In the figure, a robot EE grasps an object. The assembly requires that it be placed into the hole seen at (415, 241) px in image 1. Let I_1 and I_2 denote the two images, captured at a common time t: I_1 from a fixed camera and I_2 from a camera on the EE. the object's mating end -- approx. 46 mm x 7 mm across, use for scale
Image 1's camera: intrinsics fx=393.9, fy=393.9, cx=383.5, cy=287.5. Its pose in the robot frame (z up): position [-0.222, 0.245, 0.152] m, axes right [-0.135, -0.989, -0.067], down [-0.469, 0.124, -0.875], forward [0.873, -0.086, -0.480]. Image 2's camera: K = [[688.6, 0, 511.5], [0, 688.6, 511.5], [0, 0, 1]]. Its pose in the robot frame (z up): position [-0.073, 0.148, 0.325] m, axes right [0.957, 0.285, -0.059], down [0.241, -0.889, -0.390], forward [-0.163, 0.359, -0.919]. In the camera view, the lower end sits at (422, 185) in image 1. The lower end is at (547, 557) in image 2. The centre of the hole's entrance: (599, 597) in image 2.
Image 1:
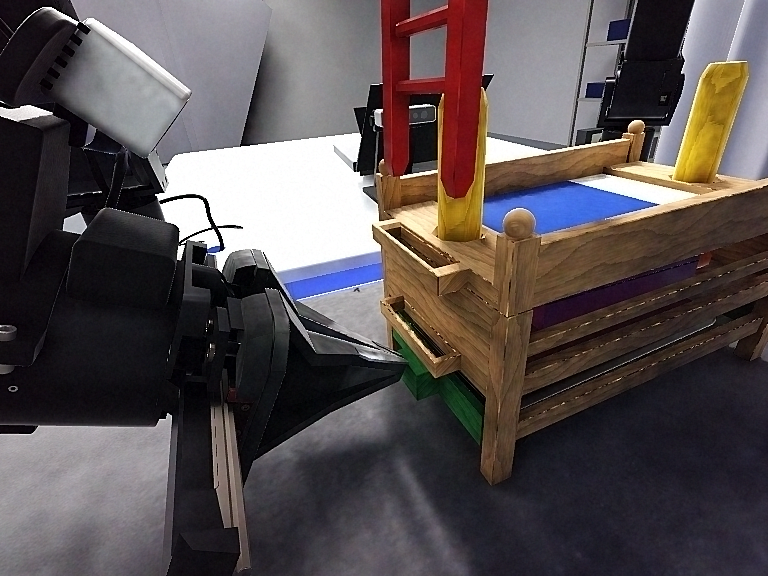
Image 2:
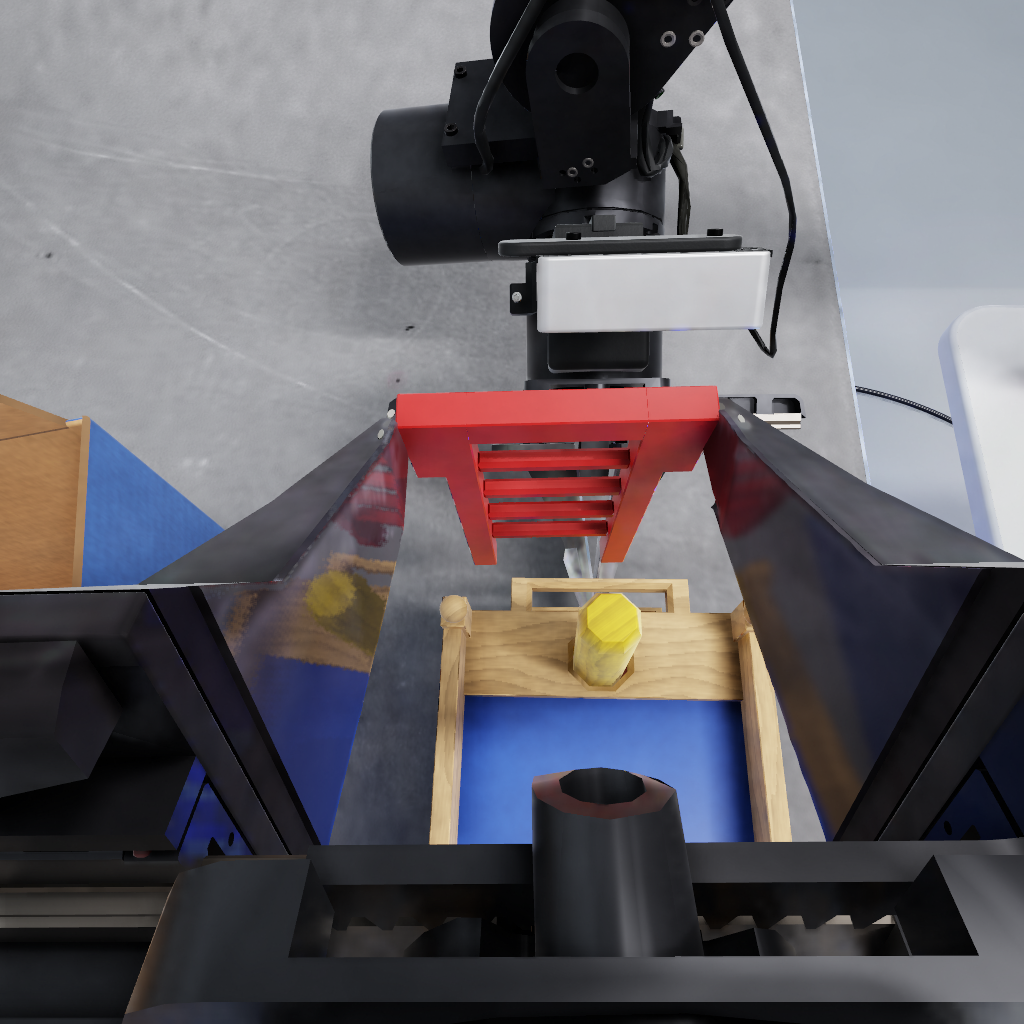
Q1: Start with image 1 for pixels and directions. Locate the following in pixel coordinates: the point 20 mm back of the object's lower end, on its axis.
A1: (424, 119)
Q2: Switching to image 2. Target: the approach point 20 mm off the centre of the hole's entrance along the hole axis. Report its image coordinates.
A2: (602, 580)
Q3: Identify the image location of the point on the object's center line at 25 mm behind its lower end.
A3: (549, 533)
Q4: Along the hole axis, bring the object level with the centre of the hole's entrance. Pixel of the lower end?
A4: (548, 582)
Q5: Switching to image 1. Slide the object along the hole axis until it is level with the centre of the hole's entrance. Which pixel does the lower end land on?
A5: (424, 260)
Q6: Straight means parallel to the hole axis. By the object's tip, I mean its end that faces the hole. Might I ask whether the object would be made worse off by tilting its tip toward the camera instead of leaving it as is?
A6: Yes
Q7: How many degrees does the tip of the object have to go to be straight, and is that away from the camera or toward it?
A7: 3°, away from the camera
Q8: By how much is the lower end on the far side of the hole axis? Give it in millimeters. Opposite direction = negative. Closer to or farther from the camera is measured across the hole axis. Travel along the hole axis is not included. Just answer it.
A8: -18.2
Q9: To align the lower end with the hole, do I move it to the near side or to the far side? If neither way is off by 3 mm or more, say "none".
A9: far side
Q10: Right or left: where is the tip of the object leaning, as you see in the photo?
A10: left
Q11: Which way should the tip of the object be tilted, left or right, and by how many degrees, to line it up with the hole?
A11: Right, 3 degrees
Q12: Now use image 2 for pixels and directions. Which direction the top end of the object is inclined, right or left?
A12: It is inclined to the right.
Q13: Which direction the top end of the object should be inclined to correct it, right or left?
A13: It should be inclined to the left.
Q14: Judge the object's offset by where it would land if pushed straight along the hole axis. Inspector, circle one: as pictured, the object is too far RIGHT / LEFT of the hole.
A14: Left
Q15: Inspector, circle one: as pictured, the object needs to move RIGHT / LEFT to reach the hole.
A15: Right
